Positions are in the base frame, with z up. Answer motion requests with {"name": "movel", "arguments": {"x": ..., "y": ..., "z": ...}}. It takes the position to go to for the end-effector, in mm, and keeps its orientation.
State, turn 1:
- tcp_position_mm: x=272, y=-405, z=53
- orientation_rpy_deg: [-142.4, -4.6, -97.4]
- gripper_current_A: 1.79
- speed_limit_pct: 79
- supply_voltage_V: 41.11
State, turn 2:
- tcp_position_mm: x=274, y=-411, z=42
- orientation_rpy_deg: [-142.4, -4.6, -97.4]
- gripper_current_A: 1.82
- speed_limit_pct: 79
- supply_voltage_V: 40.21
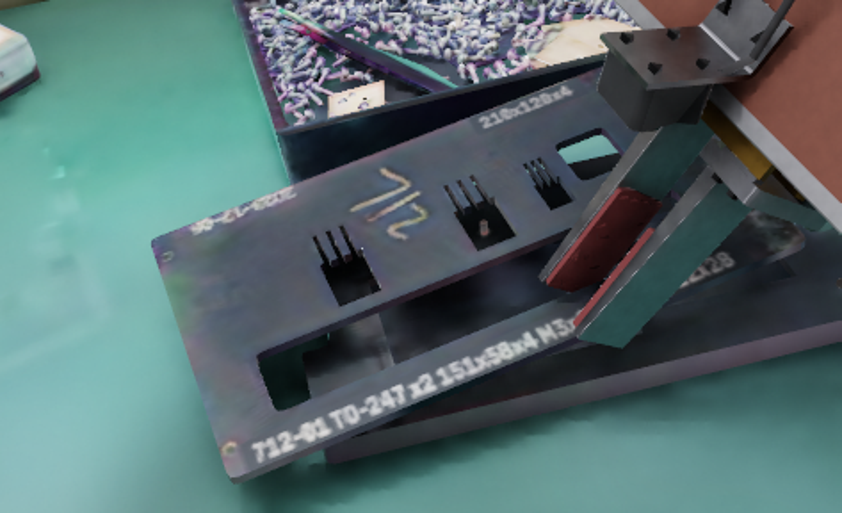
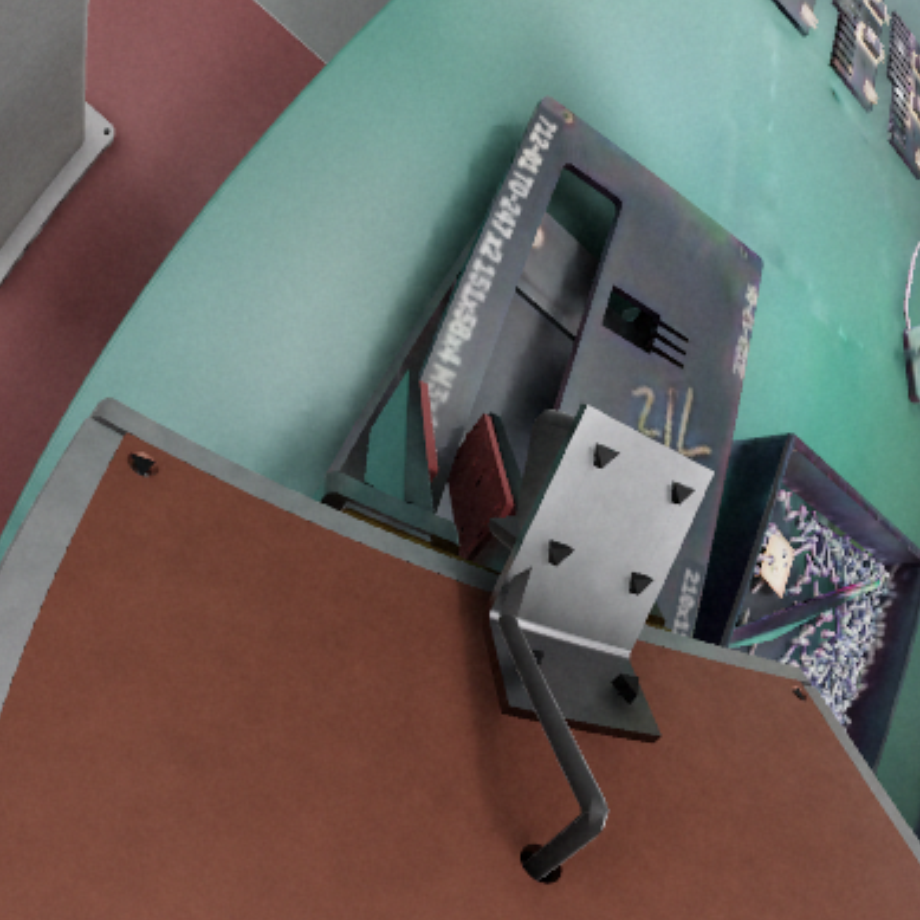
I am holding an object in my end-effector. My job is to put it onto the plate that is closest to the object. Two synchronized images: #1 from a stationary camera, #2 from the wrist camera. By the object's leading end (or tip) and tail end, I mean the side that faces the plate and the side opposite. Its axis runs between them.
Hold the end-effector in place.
{"name": "movel", "arguments": {"x": 274, "y": -411, "z": 42}}

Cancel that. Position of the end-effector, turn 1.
x=272, y=-405, z=53

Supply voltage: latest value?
40.21 V
